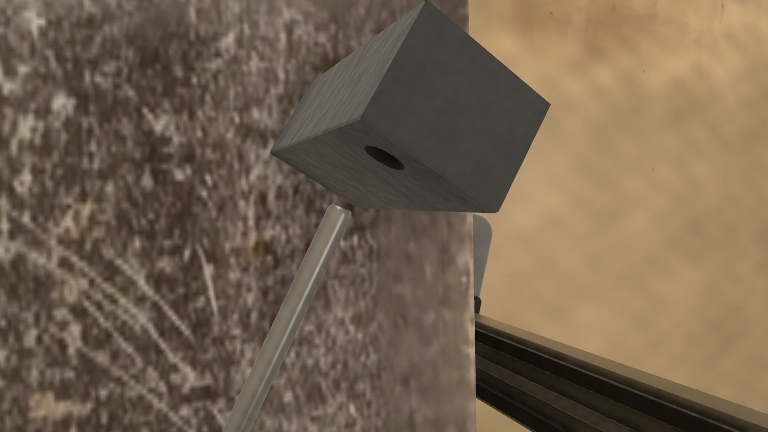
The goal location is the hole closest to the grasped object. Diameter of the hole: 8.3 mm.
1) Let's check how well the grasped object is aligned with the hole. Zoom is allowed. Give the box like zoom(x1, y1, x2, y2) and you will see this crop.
zoom(210, 130, 490, 410)
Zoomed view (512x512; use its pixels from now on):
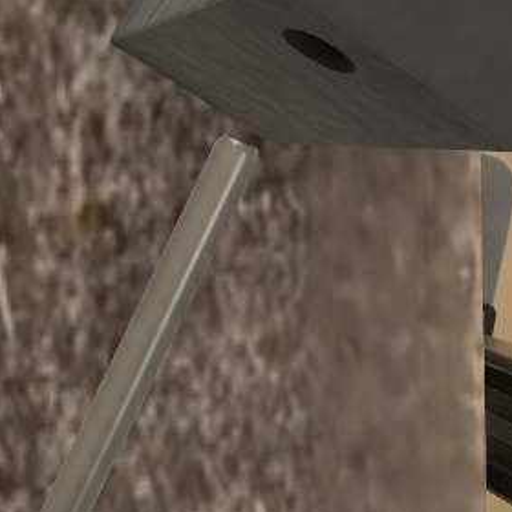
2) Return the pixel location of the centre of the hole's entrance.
[318, 51]
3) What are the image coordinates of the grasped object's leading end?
[241, 141]
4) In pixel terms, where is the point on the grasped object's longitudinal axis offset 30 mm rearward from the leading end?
[113, 412]
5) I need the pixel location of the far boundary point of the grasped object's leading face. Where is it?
[242, 140]
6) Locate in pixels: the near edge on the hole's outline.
[325, 41]
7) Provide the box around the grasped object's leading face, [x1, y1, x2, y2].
[220, 131, 262, 151]
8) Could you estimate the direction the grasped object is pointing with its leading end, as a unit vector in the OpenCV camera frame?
[0.43, -0.90, -0.05]
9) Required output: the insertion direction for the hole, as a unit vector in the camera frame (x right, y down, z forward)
[0.46, -0.87, 0.18]
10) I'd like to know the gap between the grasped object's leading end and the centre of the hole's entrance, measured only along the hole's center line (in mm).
11.0 mm
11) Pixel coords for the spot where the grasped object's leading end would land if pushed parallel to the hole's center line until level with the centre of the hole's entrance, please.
[293, 46]
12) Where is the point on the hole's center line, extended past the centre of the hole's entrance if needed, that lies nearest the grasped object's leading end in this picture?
[265, 149]
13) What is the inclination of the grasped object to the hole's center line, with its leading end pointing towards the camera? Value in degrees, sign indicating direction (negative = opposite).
+13
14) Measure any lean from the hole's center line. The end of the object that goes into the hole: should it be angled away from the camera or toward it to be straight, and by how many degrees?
Away from the camera, 13°
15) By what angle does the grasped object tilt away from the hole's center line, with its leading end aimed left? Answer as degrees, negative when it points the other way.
+3
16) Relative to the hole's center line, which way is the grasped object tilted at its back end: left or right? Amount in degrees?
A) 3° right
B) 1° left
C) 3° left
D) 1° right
A
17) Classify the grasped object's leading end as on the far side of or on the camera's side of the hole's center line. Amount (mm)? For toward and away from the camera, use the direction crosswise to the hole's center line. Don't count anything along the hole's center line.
Far side, 2.8 mm
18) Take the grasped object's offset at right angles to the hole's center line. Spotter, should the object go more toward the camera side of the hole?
Yes
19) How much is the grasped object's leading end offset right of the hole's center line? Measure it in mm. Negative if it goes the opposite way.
-2.4
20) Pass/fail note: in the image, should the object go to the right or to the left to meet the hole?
To the right
